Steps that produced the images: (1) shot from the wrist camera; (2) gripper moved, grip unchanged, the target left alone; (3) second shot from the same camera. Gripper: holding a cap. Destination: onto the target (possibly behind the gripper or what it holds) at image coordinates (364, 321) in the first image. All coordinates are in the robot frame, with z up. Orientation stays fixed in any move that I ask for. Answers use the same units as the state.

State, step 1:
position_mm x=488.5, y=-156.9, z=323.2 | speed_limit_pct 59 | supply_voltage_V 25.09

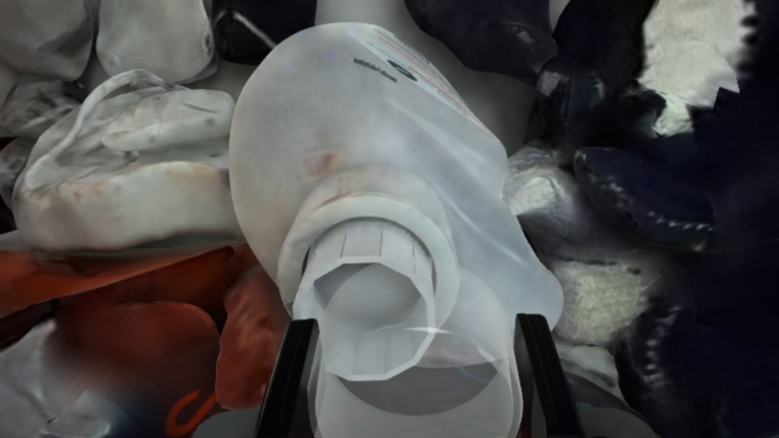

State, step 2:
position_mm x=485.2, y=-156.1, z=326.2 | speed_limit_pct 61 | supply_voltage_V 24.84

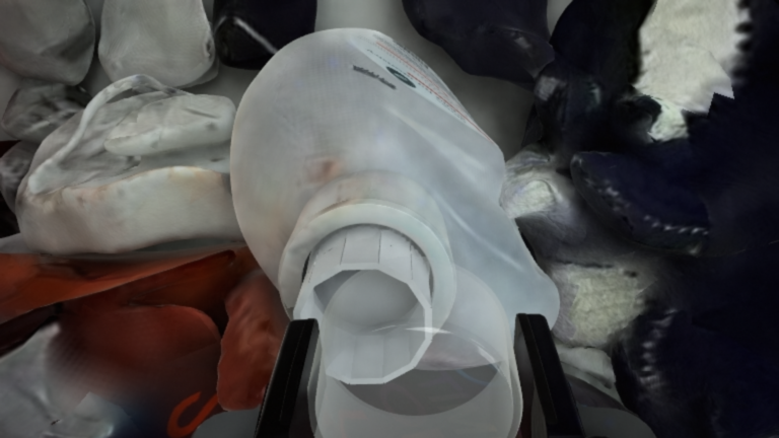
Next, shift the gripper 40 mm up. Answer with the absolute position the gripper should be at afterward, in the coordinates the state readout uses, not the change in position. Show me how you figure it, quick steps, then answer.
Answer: Now at x=485.2, y=-156.1, z=326.2
Move by x=0.0, y=0.0, z=40.0
x: 485.2 + 0.0 = 485.2
y: -156.1 + 0.0 = -156.1
z: 326.2 + 40.0 = 366.2
Final answer: x=485.2, y=-156.1, z=366.2
